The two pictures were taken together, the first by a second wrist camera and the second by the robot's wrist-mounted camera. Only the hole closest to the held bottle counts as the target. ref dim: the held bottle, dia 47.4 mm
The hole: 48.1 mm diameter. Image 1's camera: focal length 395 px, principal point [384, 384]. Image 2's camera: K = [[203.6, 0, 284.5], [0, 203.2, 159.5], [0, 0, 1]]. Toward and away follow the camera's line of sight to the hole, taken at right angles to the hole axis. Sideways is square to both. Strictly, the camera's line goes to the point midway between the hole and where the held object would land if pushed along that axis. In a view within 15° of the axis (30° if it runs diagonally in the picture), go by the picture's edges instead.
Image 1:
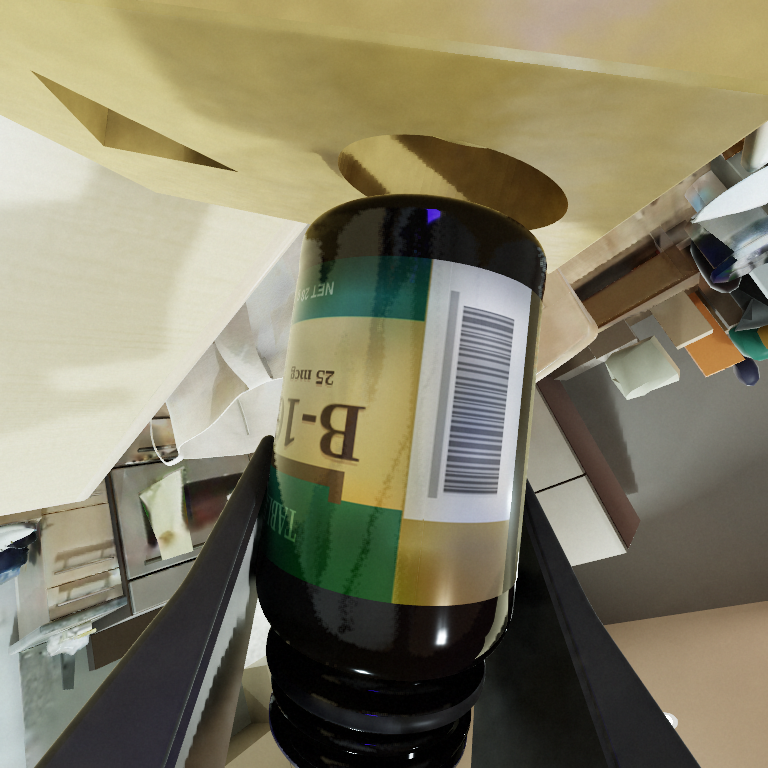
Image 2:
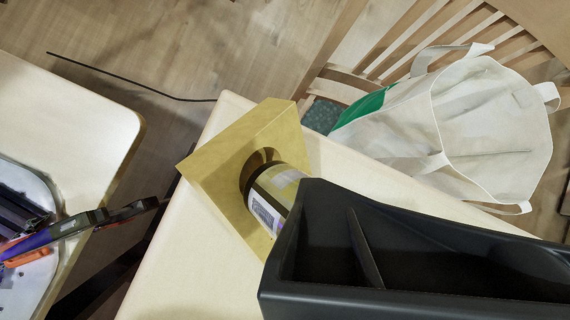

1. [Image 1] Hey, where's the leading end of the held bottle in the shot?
[422, 251]
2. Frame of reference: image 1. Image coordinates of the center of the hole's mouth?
[448, 194]
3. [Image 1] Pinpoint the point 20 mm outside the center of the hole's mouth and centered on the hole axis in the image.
[425, 288]
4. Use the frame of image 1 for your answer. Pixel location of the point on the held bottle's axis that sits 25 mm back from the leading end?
[408, 373]
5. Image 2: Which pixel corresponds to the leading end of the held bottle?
[269, 187]
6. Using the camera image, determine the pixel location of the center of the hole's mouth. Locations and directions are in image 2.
[262, 174]
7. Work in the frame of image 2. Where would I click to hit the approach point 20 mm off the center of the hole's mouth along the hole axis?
[280, 183]
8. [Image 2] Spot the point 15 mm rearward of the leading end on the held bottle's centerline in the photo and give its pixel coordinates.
[280, 196]
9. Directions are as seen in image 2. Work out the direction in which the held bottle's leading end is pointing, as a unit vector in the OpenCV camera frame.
[-0.57, -0.31, 0.76]
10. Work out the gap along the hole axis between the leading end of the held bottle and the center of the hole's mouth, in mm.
14 mm
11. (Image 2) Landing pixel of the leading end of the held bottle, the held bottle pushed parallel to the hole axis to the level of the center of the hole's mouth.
[257, 181]
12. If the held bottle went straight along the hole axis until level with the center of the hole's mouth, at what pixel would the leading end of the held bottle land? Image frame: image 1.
[439, 180]
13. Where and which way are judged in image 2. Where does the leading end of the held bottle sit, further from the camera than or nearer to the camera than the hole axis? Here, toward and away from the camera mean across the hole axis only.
Nearer
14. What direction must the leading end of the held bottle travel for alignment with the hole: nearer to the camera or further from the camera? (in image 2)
Further
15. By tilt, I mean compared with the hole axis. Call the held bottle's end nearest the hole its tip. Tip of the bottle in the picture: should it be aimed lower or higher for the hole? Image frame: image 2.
lower
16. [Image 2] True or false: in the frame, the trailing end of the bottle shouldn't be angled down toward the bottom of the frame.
True
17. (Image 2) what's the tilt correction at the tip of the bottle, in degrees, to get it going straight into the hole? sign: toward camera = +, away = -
+13°
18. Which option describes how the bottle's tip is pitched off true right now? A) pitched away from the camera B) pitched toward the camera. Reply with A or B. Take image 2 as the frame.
A
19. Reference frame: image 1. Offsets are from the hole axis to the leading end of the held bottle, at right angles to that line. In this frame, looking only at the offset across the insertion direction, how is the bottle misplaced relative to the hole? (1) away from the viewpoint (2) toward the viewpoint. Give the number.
2
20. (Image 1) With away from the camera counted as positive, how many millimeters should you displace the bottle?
6 mm
